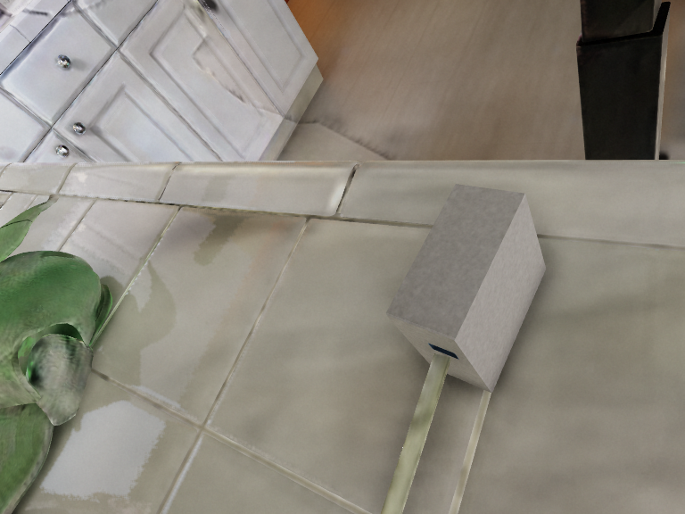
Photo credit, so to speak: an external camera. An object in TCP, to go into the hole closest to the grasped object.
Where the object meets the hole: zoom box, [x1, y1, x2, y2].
[340, 280, 490, 430]
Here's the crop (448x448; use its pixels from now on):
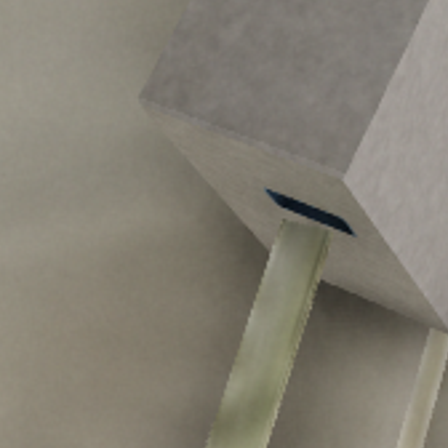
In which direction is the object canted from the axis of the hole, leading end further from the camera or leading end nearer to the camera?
Further
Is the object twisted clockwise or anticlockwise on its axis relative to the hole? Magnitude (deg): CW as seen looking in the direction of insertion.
Clockwise, 4°
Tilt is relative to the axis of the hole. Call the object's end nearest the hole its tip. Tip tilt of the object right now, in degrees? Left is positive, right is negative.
+7°
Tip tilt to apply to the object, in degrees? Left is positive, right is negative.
-7°
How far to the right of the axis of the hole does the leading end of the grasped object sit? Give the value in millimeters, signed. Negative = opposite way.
+0.5
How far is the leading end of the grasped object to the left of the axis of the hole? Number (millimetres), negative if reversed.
-0.5
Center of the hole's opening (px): [309, 211]
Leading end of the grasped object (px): [307, 227]
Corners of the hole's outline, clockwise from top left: [263, 187], [342, 218], [356, 236], [278, 206]
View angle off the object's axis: 72°
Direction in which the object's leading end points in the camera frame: [0.39, -0.82, 0.41]
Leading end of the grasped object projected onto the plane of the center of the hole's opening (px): [314, 214]
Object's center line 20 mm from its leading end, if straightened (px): [217, 413]
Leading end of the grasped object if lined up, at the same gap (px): [303, 224]
